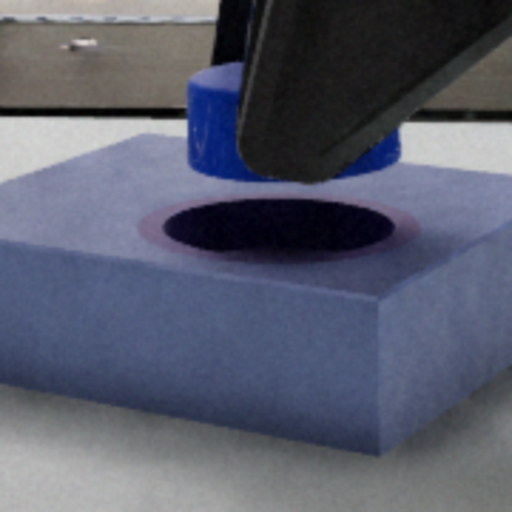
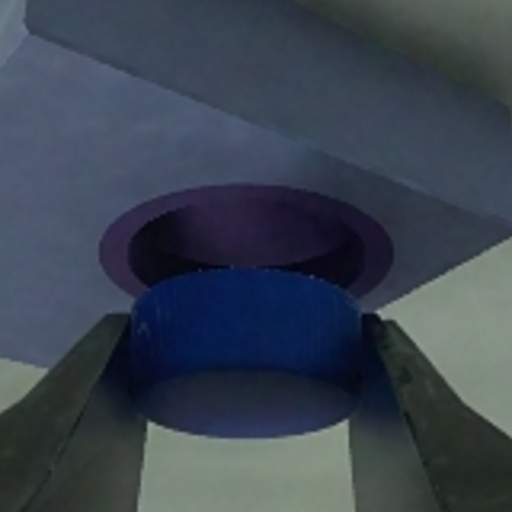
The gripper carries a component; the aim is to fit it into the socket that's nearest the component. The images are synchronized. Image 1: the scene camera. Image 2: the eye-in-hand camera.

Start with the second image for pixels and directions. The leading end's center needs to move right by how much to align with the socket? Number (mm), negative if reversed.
-0.1

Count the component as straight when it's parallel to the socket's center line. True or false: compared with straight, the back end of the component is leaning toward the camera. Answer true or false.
false

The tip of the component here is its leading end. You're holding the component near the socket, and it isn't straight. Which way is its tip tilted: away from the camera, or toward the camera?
toward

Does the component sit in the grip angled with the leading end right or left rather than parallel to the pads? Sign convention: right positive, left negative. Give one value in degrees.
0

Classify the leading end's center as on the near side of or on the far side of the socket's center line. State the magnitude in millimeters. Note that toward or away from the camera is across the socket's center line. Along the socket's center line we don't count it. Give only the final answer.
2.4 mm to the near side

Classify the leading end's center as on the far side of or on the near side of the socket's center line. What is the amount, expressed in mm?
2.4 mm to the near side
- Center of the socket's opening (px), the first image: (278, 225)
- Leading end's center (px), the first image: (294, 158)
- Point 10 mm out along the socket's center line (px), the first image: (277, 156)
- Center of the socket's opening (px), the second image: (247, 260)
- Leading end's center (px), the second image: (247, 317)
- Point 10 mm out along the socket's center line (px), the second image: (246, 327)
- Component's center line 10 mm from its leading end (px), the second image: (246, 389)
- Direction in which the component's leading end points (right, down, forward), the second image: [-0.01, -0.87, 0.49]
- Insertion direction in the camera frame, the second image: [-0.02, -0.85, 0.52]
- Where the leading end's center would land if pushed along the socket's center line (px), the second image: (248, 252)
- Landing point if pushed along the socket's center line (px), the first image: (295, 225)

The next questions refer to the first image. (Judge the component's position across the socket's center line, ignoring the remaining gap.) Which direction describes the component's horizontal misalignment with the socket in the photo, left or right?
Right

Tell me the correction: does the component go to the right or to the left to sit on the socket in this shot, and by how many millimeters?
To the left, 2.4 millimeters
